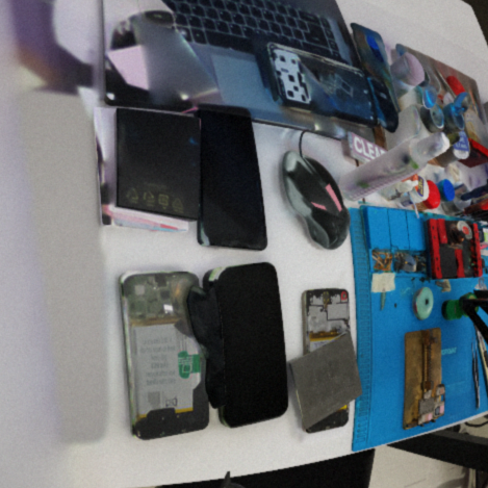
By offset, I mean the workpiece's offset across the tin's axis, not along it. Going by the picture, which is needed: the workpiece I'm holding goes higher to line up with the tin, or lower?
lower
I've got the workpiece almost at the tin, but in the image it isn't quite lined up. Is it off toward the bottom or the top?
top
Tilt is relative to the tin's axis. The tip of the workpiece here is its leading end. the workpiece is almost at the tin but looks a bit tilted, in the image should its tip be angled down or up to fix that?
its tip should be angled up.
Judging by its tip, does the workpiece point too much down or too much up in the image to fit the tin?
down
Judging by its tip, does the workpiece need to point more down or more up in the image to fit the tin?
up
